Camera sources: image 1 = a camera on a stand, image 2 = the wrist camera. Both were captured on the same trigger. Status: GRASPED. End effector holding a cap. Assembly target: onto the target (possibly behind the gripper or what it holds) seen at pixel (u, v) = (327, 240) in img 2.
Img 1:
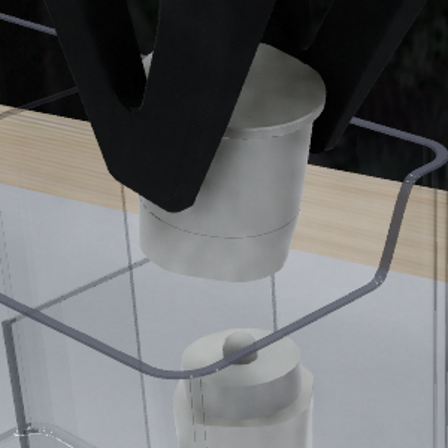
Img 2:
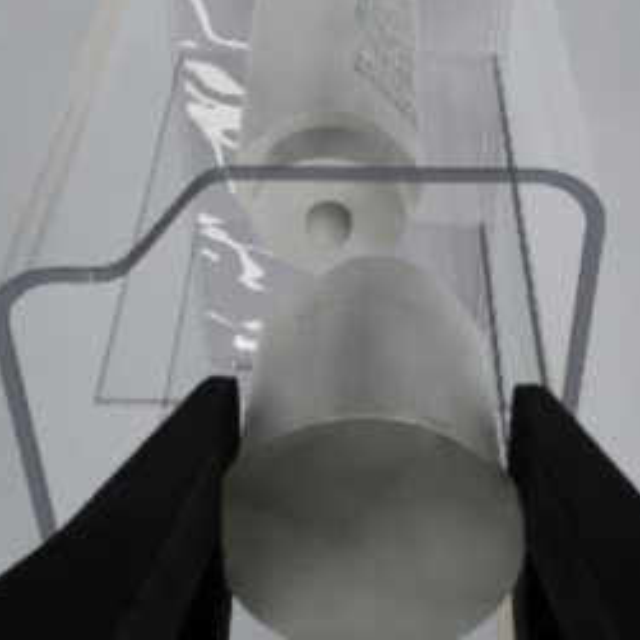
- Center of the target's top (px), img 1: (239, 335)
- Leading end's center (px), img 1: (216, 237)
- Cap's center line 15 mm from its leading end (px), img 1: (224, 150)
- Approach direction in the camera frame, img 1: [0.06, 0.87, 0.48]
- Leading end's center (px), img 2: (371, 354)
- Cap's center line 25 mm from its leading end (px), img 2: (368, 533)
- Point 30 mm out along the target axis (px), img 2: (316, 450)
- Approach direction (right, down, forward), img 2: [0.03, -0.55, 0.83]
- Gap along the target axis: 20 mm
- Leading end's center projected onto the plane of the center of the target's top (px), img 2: (372, 226)
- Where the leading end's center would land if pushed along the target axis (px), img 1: (224, 352)
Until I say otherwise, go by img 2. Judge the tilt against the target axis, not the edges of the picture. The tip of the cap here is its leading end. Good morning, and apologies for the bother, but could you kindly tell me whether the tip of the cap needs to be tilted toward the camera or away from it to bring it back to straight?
Toward
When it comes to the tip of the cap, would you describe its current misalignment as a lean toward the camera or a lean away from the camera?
Away
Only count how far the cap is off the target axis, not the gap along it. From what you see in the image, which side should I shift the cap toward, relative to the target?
The left
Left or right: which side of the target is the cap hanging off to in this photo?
right
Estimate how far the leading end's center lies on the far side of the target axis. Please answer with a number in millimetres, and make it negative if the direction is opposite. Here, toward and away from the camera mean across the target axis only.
-2
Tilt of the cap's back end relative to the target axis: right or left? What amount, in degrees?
Left, 1°
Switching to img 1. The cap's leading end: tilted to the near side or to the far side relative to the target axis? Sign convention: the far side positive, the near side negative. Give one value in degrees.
9
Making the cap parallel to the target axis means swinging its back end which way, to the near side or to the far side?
Far side
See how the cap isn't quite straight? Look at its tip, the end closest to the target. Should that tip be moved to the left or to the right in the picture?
Right
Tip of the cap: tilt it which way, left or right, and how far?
8° to the right
